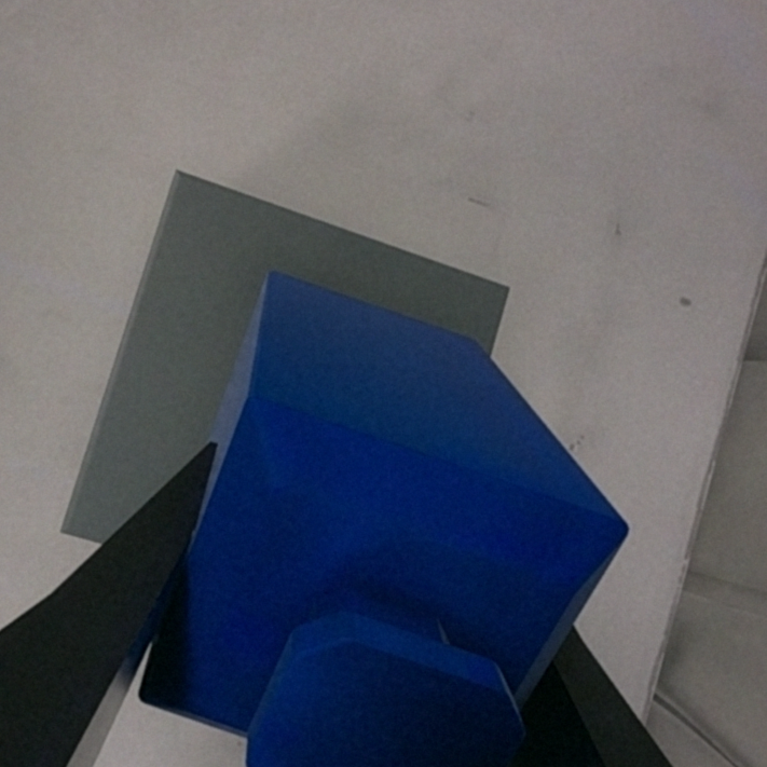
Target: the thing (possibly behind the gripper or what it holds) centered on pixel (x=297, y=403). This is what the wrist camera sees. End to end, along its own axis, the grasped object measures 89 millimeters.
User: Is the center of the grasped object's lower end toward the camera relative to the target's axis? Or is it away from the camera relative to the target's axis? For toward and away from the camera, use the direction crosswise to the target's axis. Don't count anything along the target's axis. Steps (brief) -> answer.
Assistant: Leading end at [333, 403], target at [297, 403]
Gap along the axis ≈ 23.5 mm
Pushed straight on, it lands at [303, 400]
Its miss has a component of 5.6 px away from the camera
Scale that way ≈ 3.99 px/mm
Offset = 5.6 / 3.99 = 1.4 mm
=> away

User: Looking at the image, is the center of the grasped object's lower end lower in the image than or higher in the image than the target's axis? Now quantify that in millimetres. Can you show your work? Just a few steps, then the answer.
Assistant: Leading end at [333, 403], target at [297, 403]
Gap along the axis ≈ 23.5 mm
Pushed straight on, it lands at [303, 400]
Its miss has a component of 4.4 px up in the image
Scale that way ≈ 4.1 px/mm
Offset = 4.4 / 4.1 = 1.1 mm
=> higher, 1.1 mm

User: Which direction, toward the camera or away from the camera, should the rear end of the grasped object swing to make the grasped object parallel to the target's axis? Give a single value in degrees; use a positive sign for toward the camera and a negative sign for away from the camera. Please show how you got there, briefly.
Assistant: Leading end at [333, 403]
50 mm back along its center line: [350, 532]
If it were straight, that would be at [441, 416]
The difference has a component of 63.5 px toward the camera
At about 6.61 px/mm, that's 63.5 / 6.61 = 9.6 mm
Its rear end leans asin(9.6 / 50) = 11° that way, so its leading end points away from the camera
=> -11

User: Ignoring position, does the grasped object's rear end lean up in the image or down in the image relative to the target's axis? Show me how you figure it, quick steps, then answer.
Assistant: Leading end at [333, 403]
50 mm back along its center line: [350, 532]
If it were straight, that would be at [441, 416]
The difference has a component of 128.6 px down in the image
At about 6.97 px/mm, that's 128.6 / 6.97 = 18.5 mm
Its rear end leans asin(18.5 / 50) = 22° that way, so its leading end points up in the image
=> down
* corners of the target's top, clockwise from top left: [175, 166], [513, 286], [415, 633], [58, 534]
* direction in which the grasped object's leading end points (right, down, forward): [0.10, -0.31, 0.94]
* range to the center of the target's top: 17.6 cm
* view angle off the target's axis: 15 deg
